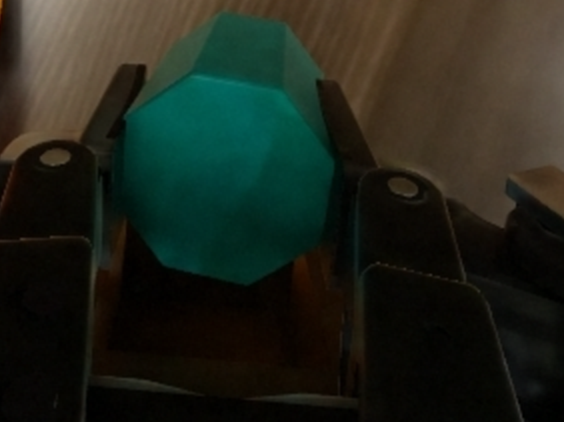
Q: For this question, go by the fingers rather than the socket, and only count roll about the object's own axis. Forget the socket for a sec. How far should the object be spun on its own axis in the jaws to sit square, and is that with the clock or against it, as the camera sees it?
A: 6.2 degrees against the clock

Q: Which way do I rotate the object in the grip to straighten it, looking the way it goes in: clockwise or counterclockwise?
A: counterclockwise

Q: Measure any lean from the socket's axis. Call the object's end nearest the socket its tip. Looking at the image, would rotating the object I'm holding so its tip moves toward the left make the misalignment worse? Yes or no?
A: Yes

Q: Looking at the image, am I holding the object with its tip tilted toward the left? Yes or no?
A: Yes

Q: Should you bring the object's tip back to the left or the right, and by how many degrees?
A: The right, 3.4°

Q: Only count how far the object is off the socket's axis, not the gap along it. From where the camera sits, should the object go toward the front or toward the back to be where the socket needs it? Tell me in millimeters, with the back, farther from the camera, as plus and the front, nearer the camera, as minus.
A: -4.8 mm

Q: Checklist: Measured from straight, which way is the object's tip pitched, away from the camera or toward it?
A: The tip is pitched 7.2° away from the camera.

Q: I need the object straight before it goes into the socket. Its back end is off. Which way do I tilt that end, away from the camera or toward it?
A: Away from the camera.

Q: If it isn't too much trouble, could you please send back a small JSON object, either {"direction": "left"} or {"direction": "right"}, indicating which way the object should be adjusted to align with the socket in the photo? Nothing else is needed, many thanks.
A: {"direction": "left"}

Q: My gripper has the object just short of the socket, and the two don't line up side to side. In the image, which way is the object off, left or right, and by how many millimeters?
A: Right, 0.7 mm

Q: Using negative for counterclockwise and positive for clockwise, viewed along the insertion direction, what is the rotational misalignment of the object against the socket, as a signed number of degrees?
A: +6.7°
